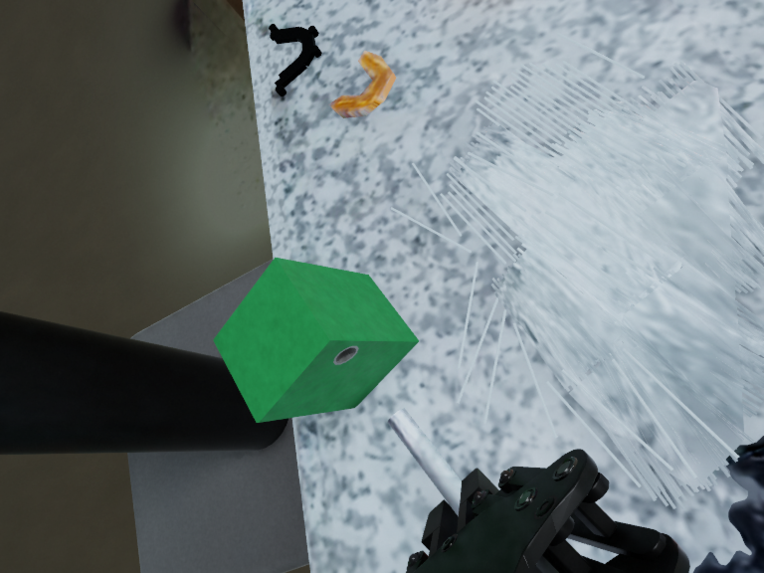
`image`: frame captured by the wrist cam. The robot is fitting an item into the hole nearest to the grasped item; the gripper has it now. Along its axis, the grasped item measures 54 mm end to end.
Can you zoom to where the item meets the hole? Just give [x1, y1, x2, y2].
[260, 320, 490, 550]
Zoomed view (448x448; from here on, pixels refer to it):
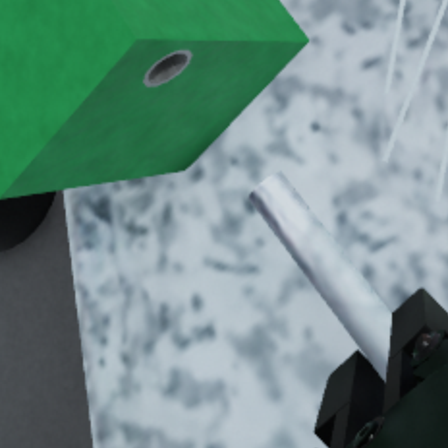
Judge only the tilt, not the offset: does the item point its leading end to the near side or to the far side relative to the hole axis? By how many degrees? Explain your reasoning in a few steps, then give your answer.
If it were straight, the item would be seen about 74° from end-on
It's seen about 76° from end-on
Its back end leans 76 - 74 = 2° to the far side, so its leading end points to the near side
Final answer: 2° to the near side
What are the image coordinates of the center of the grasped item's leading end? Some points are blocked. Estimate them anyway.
[265, 185]
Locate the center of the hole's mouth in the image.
[167, 68]
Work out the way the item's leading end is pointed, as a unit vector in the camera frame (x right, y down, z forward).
[-0.59, -0.68, 0.43]
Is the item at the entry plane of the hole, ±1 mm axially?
No
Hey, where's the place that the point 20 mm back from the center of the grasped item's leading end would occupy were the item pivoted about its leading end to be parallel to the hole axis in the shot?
[329, 281]
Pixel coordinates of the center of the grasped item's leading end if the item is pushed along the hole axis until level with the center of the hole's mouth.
[178, 56]
